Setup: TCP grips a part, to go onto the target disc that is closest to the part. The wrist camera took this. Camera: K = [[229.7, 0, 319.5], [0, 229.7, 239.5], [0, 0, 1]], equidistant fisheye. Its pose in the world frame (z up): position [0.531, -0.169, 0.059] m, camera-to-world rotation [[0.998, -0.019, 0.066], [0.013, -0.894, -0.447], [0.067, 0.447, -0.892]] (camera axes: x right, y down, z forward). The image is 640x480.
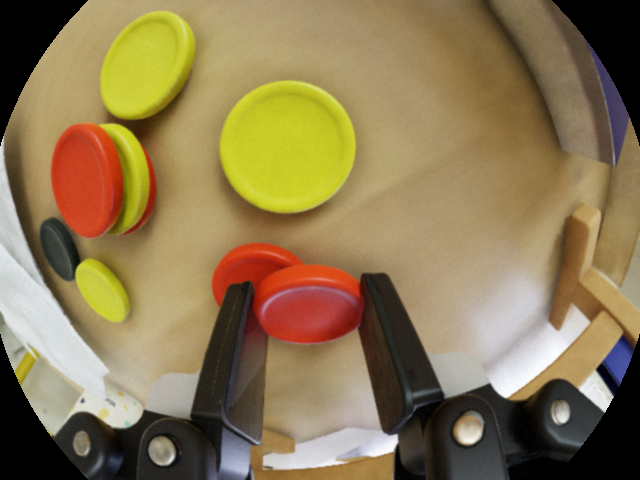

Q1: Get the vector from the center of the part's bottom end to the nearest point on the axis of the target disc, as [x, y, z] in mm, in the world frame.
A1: [-14.5, -0.3, 0.0]
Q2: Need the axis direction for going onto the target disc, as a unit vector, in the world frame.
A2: [0.00, 0.00, -1.00]
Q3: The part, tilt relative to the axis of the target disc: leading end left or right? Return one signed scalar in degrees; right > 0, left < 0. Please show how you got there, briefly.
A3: Leading end at (309, 303)
10 mm back along its center line: (310, 333)
If it were straight, that would be at (310, 329)
The difference has a component of 1.3 px right
At about 3.89 px/mm, that's 1.3 / 3.89 = 0.3 mm
Its tail end leans asin(0.3 / 10) = 2° that way, so its leading end points left
Answer: -2
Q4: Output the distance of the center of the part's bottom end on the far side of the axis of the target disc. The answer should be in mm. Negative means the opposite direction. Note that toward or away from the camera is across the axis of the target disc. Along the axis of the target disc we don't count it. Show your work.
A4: Leading end at (309, 303), target disc at (260, 297)
Gap along the axis ≈ 3.1 mm
Pushed straight on, it lands at (308, 296)
Its miss has a component of 5.9 px to the near side
Scale that way ≈ 2.51 px/mm
Offset = 5.9 / 2.51 = 2.4 mm
Answer: -2.4
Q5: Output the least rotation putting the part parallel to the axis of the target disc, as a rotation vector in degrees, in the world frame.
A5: [-11, 0, 0]
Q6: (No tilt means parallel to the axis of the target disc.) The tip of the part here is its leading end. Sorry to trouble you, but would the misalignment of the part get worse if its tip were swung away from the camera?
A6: No
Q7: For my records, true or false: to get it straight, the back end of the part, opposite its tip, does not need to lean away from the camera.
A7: True
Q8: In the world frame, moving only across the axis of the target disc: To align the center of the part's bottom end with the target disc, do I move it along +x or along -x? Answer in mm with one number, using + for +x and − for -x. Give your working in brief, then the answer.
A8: Move right ≈ -14.3 mm, along [0.99, -0.14, 0.00]
Move to the far side ≈ 2.3 mm, along [-0.14, -0.99, 0.00]
x: -14.3 × 0.99 + 2.3 × -0.14 = -14.5 mm
Answer: -14.5
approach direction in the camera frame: [-0.07, -0.45, 0.89]
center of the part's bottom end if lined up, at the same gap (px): (259, 304)
